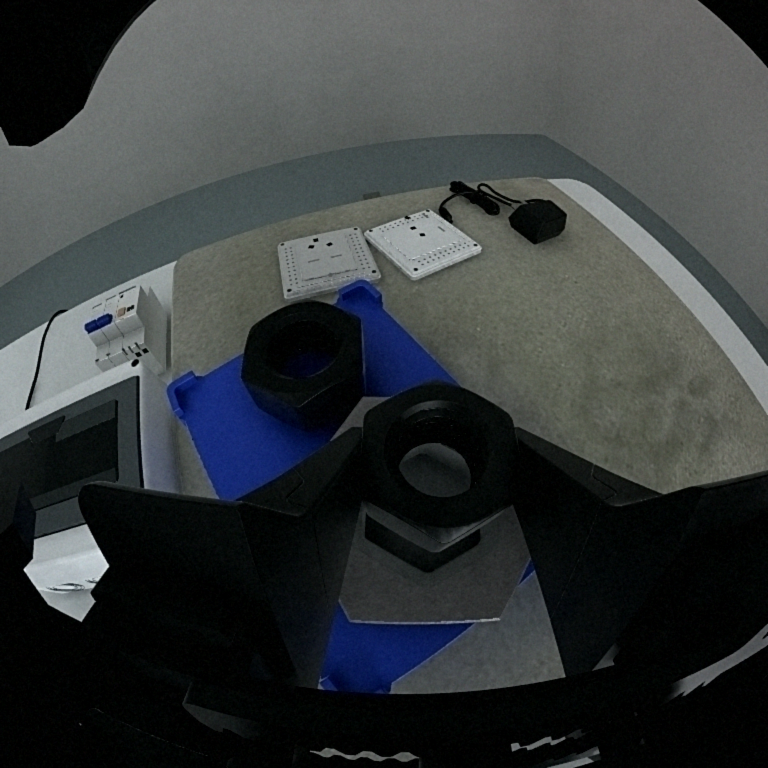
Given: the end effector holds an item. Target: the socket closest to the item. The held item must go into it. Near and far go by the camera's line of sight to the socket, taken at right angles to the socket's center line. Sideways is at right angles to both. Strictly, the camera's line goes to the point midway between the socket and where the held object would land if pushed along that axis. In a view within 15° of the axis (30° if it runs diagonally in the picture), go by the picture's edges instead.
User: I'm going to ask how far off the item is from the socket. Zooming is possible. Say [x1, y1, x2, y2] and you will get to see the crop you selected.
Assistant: [330, 440, 580, 690]
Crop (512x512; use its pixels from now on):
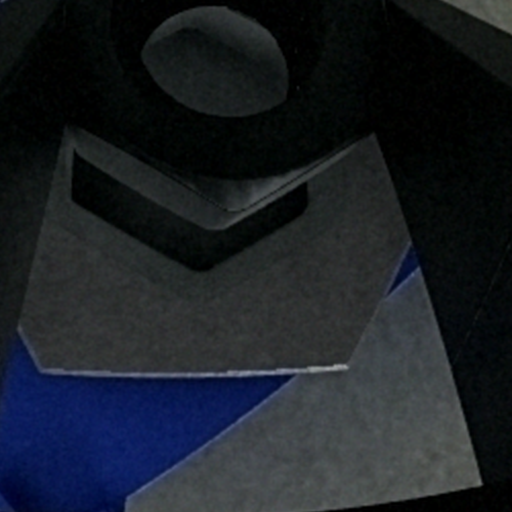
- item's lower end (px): (210, 84)
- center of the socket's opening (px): (198, 126)
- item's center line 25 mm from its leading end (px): (229, 27)
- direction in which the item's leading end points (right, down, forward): [0.02, 0.53, 0.85]
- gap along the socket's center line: 13.8 mm
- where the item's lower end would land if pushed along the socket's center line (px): (201, 108)
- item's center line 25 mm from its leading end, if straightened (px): (229, 24)
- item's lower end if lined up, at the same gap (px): (206, 104)
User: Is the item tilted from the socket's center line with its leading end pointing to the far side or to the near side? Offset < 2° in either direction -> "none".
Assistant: none
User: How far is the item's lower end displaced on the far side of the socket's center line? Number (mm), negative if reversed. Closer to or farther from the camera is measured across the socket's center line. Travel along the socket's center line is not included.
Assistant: +3.4
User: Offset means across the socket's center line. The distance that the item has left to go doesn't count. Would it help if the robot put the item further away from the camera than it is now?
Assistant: No
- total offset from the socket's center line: 3.4 mm
